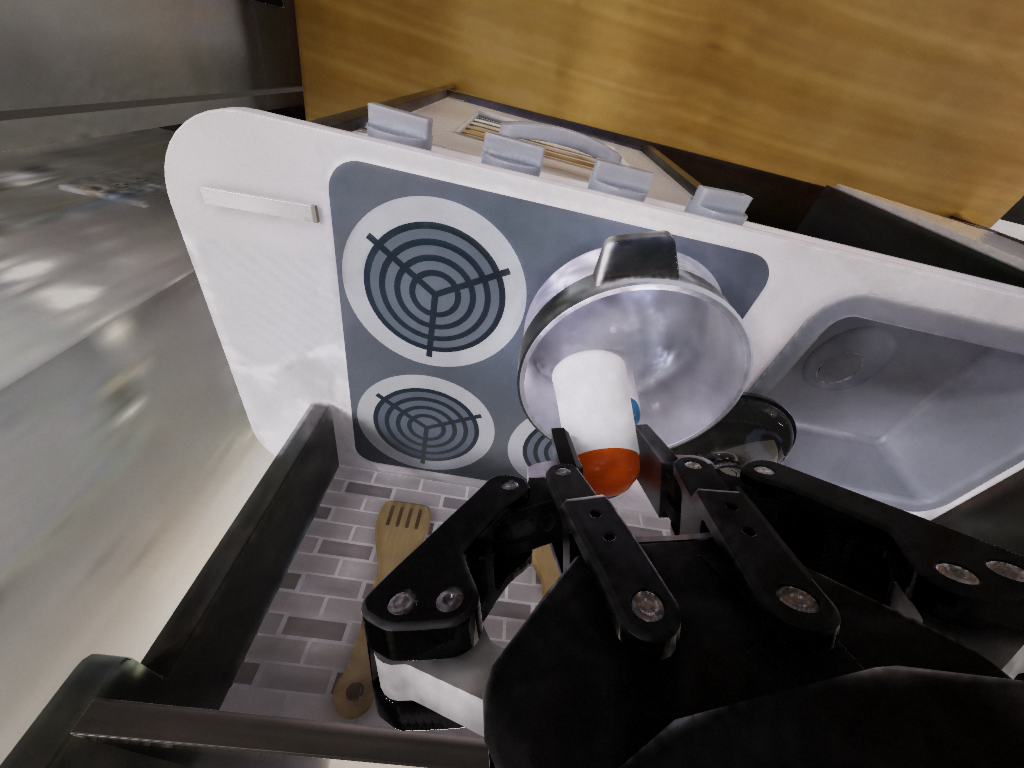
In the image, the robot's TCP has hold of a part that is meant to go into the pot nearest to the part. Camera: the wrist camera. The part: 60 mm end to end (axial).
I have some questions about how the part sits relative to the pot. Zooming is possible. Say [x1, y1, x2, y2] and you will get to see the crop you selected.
[200, 0, 830, 630]
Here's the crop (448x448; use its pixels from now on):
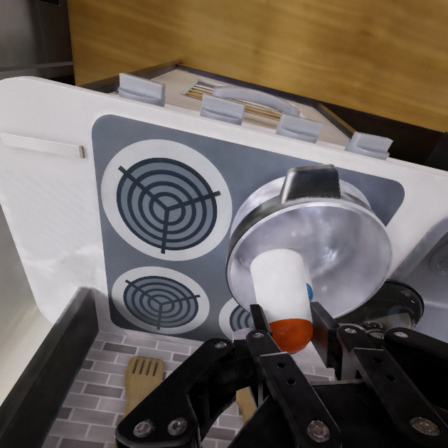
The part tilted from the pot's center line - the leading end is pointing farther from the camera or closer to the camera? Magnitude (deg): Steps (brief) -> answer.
If it were straight, the part would be seen about 39° from end-on
It's seen about 58° from end-on
Its back end leans 58 - 39 = 19° farther from the camera, so its leading end points closer to the camera
So: Closer, 19 degrees
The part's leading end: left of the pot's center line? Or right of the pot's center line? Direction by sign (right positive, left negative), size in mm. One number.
-18.1
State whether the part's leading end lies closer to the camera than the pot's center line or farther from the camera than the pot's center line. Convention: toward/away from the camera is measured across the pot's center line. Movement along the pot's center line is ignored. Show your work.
Leading end at (275, 261), pot at (305, 275)
Gap along the axis ≈ 16.0 mm
Pushed straight in, it lands at (273, 247)
Its miss has a component of 33.8 px closer to the camera
Scale that way ≈ 1.04 px/mm
Offset = 33.8 / 1.04 = 32.5 mm
So: Closer
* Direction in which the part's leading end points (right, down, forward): [-0.04, -0.86, 0.51]
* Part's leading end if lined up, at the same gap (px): (309, 289)
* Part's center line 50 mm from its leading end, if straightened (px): (285, 319)
